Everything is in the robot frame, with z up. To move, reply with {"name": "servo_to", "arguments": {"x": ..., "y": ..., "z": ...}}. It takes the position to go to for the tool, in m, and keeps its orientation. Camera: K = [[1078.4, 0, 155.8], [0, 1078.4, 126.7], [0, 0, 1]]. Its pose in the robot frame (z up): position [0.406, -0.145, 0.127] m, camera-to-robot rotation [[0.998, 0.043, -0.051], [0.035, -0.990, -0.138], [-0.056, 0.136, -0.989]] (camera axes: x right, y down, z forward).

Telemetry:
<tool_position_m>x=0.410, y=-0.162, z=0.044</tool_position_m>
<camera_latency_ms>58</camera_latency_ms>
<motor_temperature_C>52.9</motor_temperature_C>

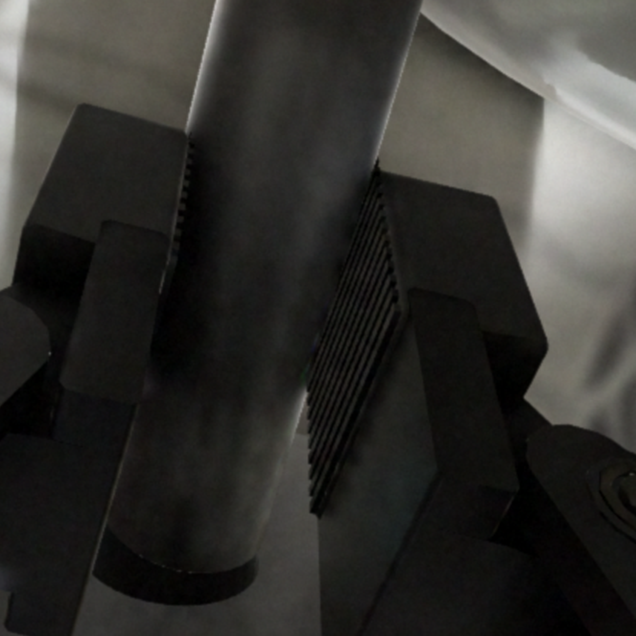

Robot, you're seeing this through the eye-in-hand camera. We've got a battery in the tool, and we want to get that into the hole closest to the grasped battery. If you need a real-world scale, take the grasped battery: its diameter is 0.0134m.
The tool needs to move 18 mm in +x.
{"name": "servo_to", "arguments": {"x": 0.428, "y": -0.162, "z": 0.044}}

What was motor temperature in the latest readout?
52.9 C

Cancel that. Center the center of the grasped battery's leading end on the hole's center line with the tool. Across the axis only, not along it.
{"name": "servo_to", "arguments": {"x": 0.409, "y": -0.162, "z": 0.044}}
